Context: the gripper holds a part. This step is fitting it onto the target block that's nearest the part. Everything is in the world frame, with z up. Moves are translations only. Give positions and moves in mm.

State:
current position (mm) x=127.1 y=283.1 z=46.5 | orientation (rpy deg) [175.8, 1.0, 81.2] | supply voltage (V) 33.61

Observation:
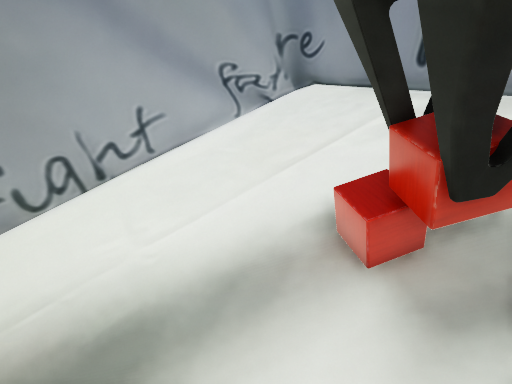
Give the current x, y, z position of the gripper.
x=127.1 y=283.1 z=46.5
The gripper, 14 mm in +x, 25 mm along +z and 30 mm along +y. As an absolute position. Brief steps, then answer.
Now at x=127.1 y=283.1 z=46.5
Move by x=14.0 y=30.0 z=25.0
x: 127.1 + 14.0 = 141.1
y: 283.1 + 30.0 = 313.1
z: 46.5 + 25.0 = 71.5
=> x=141.1 y=313.1 z=71.5
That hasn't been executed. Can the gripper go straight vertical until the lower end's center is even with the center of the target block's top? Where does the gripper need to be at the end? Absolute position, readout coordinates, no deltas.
x=127.1 y=283.1 z=43.2
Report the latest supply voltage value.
33.61 V
